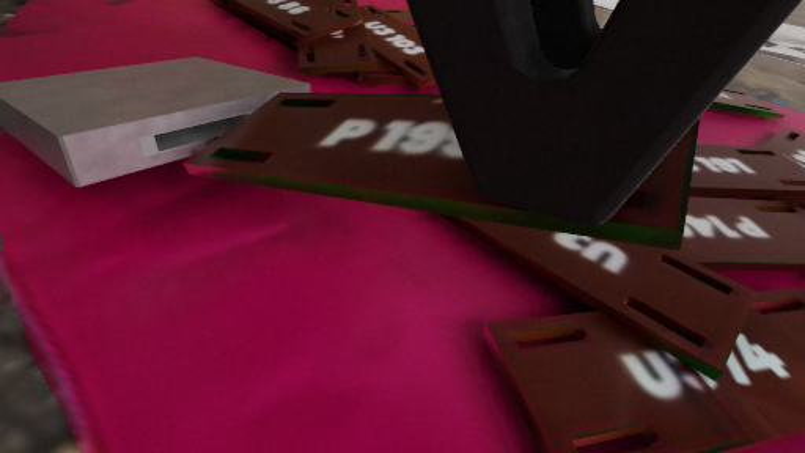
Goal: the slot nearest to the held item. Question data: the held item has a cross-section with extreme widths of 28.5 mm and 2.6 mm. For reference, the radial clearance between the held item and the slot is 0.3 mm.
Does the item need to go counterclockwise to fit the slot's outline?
No

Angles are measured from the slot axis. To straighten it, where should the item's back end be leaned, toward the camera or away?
It should be leaned toward the camera.

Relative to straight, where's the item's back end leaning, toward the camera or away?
It's leaning away from the camera.

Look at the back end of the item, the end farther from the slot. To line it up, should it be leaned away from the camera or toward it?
Toward it

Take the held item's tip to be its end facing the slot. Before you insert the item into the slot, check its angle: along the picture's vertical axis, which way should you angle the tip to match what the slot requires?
Up

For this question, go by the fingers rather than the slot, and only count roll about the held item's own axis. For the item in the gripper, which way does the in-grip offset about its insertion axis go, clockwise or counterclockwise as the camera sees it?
counterclockwise

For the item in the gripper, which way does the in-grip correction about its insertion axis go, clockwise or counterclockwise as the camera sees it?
clockwise

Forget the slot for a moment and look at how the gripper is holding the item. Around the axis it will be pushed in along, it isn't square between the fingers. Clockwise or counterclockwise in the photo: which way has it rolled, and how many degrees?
counterclockwise, 14.1 degrees
